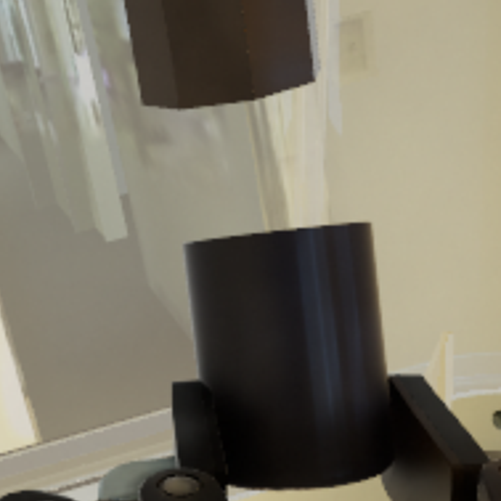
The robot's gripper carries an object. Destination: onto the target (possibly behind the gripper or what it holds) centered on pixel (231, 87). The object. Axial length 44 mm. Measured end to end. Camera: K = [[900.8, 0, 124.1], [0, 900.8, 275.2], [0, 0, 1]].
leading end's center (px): x=275, y=232
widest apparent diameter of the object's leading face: 191 px
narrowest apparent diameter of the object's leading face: 4 px
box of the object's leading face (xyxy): [182, 221, 371, 243]
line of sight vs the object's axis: 89°
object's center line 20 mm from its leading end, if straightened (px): x=288, y=330
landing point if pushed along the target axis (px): x=252, y=69
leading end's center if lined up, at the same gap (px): x=257, y=263
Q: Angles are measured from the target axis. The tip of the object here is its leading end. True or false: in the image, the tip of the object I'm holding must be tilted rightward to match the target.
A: False
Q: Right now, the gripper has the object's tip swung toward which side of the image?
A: Right
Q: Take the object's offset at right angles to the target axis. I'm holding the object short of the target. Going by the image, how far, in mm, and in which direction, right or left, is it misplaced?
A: 4 mm, right
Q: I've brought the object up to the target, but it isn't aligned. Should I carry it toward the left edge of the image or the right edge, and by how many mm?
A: The left edge, 4 mm
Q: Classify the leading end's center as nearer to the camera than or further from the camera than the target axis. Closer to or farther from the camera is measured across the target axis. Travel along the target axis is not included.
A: further
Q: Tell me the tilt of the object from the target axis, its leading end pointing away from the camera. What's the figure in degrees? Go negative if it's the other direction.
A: 20
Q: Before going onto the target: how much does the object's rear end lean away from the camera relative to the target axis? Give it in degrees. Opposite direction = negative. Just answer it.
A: -20
